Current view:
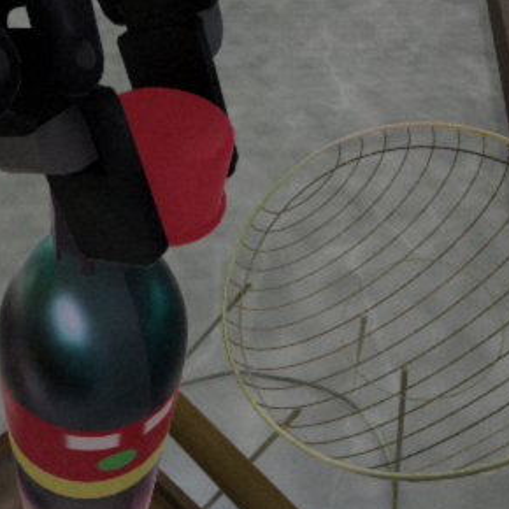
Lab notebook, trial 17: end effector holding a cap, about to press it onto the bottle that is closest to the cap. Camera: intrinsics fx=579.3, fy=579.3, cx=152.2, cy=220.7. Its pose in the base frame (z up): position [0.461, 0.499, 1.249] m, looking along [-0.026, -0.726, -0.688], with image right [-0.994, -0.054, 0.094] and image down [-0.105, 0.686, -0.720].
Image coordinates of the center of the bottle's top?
(99, 193)

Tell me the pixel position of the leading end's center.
(155, 196)

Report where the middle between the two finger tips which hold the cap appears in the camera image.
(165, 211)

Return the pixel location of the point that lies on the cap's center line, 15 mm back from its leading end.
(162, 145)

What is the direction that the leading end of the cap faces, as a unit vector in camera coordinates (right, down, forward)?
[-0.09, 0.71, 0.70]

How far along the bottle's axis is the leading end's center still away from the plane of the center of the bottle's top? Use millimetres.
7.6 mm

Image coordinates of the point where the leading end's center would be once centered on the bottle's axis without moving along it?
(100, 169)

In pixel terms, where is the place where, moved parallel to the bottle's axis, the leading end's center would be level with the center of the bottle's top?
(152, 220)

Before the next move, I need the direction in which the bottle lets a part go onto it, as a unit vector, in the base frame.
[0.00, 0.00, -1.00]

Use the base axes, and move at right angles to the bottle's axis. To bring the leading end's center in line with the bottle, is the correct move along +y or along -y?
-y

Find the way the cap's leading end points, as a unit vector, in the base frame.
[0.00, -0.01, -1.00]

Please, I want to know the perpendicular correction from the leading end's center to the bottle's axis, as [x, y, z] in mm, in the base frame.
[14.0, -7.9, 0.0]

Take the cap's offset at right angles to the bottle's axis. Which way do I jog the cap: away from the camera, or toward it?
away

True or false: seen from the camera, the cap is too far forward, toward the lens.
True
